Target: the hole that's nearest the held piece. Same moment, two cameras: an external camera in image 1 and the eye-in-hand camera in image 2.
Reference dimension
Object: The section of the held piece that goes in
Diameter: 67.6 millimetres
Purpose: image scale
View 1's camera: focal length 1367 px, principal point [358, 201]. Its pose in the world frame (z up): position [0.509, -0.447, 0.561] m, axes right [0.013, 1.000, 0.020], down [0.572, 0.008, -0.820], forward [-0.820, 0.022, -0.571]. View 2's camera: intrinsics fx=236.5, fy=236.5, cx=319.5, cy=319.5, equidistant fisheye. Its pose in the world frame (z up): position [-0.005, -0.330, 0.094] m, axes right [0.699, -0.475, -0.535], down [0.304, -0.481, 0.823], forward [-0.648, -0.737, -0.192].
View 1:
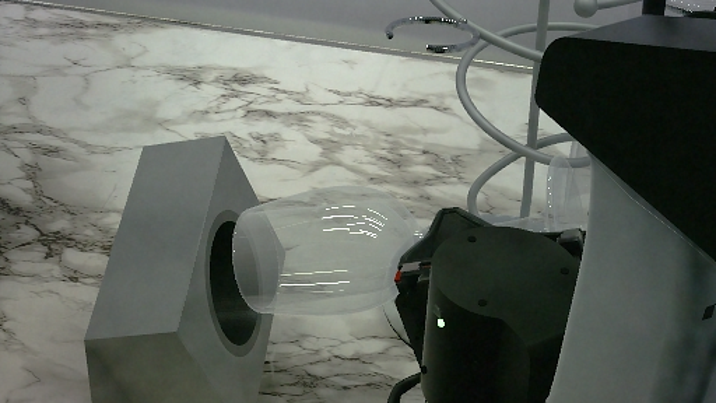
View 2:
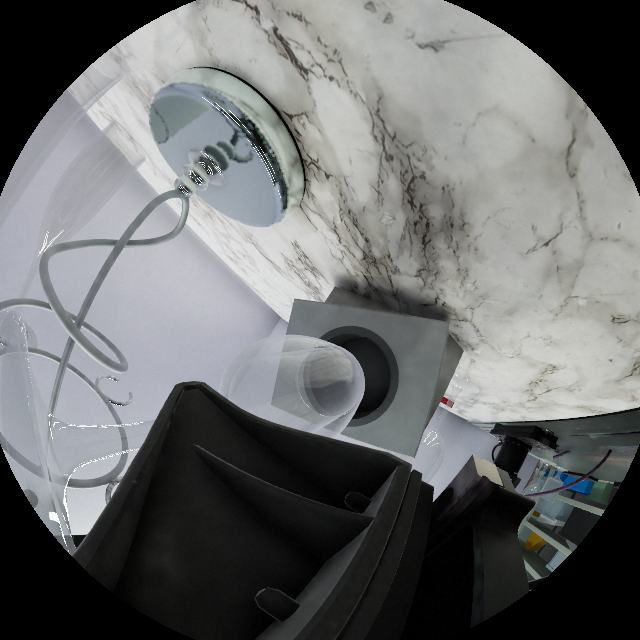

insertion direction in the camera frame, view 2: [0.46, 0.17, 0.87]

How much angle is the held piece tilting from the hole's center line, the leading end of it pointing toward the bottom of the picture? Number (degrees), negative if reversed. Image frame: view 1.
1

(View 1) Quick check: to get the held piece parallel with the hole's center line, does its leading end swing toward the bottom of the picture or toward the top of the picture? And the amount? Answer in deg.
up, 1°
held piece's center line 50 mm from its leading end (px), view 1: [338, 250]
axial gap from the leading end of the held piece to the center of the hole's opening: 13 mm
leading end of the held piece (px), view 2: [328, 382]
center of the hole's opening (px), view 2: [347, 376]
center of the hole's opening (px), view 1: [235, 283]
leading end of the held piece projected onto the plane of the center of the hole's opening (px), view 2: [335, 381]
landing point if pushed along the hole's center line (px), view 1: [234, 262]

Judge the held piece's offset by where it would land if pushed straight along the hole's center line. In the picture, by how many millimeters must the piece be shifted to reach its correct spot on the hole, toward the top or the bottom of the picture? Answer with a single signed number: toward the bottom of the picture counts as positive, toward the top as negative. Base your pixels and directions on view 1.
+11 mm

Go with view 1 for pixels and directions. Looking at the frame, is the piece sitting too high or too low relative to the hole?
Too high

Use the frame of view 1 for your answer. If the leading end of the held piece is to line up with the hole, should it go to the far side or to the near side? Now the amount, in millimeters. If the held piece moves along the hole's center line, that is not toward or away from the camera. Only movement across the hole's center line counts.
near side, 1 mm
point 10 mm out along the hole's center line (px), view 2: [342, 377]
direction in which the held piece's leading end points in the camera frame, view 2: [0.44, 0.09, 0.89]
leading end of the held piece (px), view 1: [256, 260]

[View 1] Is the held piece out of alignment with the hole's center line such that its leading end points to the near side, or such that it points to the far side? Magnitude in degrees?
far side, 5°
